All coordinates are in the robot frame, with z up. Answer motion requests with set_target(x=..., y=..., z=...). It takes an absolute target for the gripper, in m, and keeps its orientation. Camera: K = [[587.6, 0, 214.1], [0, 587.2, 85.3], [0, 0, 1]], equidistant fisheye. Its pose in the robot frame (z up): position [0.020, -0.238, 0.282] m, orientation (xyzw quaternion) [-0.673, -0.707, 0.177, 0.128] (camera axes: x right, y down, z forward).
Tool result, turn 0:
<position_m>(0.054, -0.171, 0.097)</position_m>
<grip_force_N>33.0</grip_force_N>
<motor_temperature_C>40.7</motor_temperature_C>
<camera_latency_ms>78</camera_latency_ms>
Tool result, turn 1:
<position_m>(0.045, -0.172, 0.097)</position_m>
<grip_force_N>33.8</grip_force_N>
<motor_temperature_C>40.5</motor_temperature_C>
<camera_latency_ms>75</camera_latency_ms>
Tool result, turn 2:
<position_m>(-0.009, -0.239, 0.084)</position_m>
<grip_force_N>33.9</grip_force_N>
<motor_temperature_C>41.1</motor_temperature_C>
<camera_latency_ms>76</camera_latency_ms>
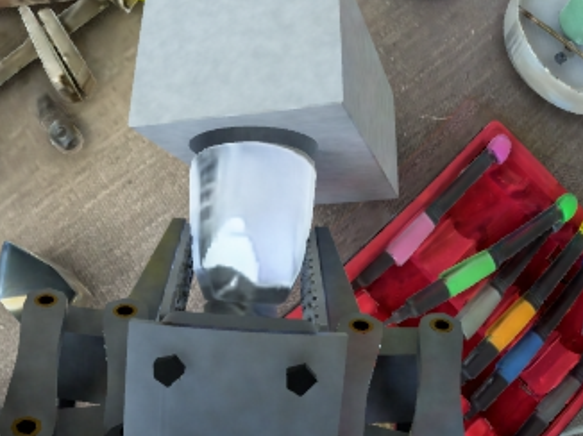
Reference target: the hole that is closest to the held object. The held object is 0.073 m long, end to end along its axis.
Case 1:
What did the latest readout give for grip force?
33.9 N
